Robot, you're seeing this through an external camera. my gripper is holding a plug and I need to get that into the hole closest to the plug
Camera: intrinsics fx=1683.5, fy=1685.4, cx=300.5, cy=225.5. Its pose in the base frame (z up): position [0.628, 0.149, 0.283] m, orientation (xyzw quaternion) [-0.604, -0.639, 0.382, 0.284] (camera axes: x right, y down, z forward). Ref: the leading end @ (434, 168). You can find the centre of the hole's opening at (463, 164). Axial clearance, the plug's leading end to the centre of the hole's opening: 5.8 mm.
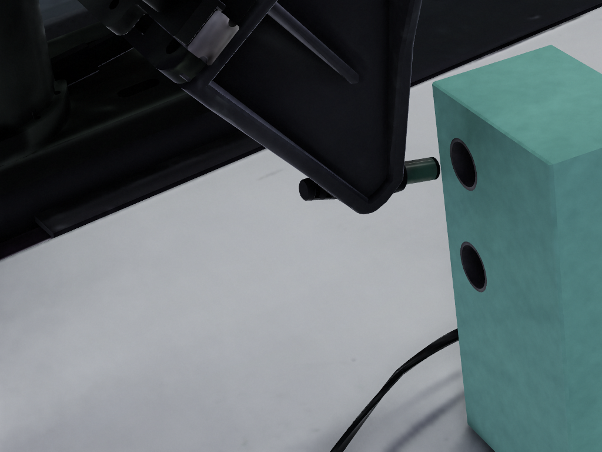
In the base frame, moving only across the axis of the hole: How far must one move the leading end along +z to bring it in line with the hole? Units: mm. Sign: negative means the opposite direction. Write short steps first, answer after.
Move down in the image ≈ 1.3 mm, along [0.49, 0.29, -0.82]
Move farther from the camera ≈ -3.6 mm, along [-0.71, -0.42, -0.57]
z: 1.3 × -0.82 + -3.6 × -0.57 = 1.0 mm
Final answer: 1.0
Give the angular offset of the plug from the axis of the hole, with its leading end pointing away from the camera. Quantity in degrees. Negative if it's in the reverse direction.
10
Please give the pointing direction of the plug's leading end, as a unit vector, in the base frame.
[-0.56, 0.80, -0.21]
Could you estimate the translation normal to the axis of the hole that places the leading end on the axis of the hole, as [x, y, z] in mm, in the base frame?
[3.2, 1.9, 1.0]
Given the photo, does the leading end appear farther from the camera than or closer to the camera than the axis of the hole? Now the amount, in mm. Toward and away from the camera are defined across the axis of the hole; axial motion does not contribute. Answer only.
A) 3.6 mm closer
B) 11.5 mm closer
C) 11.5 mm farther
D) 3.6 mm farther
D
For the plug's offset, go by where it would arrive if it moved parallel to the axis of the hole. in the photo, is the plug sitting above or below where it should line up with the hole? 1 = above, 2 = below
1
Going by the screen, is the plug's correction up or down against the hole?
The correction is down on the screen.
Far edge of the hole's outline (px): (454, 167)
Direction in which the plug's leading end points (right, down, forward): [0.87, -0.16, 0.46]
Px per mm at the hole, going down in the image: 4.2
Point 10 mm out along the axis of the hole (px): (426, 176)
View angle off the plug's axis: 58°
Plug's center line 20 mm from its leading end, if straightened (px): (359, 193)
